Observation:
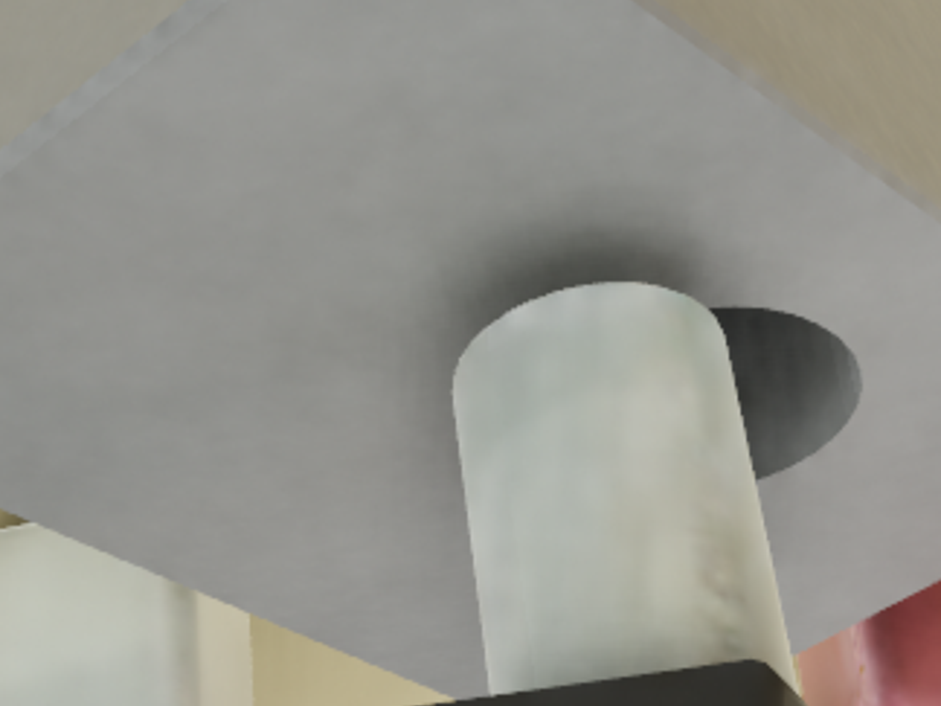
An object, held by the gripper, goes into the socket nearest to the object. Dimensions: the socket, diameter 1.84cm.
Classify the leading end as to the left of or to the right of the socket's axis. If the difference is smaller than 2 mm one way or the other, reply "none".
Left
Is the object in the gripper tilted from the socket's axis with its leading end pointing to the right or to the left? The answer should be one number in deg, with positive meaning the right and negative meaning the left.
-2
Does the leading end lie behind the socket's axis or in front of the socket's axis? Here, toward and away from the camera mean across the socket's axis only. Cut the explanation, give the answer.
In front
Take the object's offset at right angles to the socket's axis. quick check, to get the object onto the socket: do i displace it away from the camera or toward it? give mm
away from the camera, 11.5 mm
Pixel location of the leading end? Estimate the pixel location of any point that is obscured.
[586, 347]
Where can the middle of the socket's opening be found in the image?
[706, 404]
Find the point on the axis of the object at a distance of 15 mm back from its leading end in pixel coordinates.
[628, 583]
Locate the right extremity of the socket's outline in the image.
[864, 378]
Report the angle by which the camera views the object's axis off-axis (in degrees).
54 degrees
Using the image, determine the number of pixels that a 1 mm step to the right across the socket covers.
17.2
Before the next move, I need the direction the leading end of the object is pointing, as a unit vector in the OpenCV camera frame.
[-0.15, -0.81, 0.56]
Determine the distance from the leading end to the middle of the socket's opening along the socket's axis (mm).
3.0 mm
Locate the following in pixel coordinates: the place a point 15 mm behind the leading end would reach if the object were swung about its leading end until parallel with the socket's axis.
[620, 585]
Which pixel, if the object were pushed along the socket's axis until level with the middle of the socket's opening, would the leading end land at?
[579, 303]
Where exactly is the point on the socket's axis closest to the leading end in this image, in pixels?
[714, 446]
